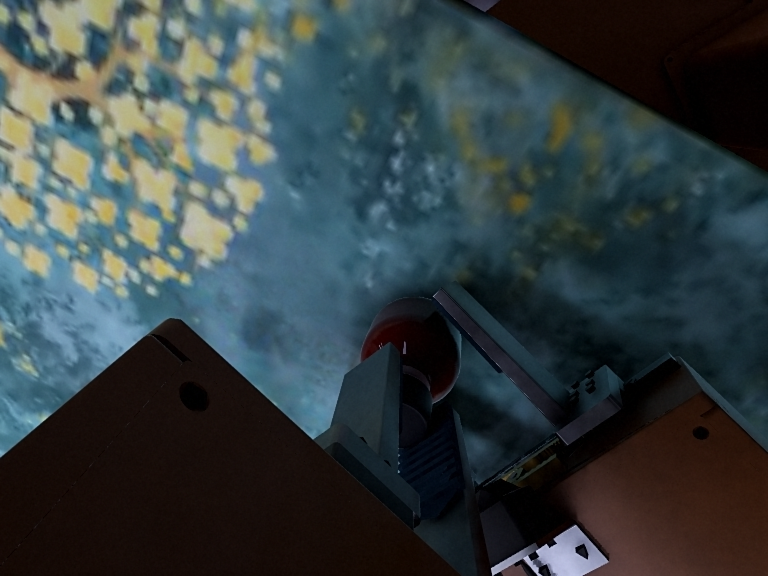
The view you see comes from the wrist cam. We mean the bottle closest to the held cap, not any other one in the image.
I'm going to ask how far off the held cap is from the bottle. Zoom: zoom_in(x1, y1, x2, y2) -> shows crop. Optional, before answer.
zoom_in(340, 360, 460, 480)
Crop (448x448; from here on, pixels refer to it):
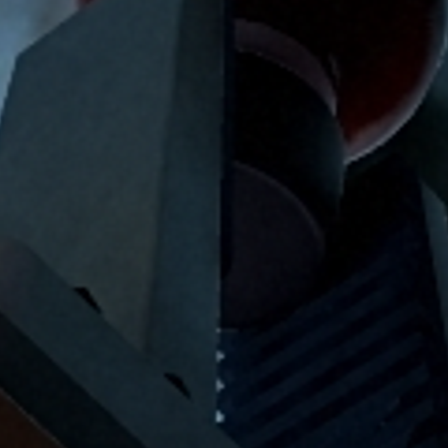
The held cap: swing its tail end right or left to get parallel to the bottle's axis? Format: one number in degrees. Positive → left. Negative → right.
+2
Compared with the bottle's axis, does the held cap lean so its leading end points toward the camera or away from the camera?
toward
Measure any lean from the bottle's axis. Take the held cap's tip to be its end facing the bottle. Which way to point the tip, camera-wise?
Away from the camera.
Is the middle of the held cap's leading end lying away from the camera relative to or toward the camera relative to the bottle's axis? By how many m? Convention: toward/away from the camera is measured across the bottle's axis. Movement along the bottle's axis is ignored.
0.002 m toward
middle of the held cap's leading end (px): [221, 143]
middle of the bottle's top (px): [230, 135]
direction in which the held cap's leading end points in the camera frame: [0.16, -0.46, 0.87]
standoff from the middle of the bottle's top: 0.004 m
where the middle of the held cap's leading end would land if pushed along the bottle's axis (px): [227, 119]
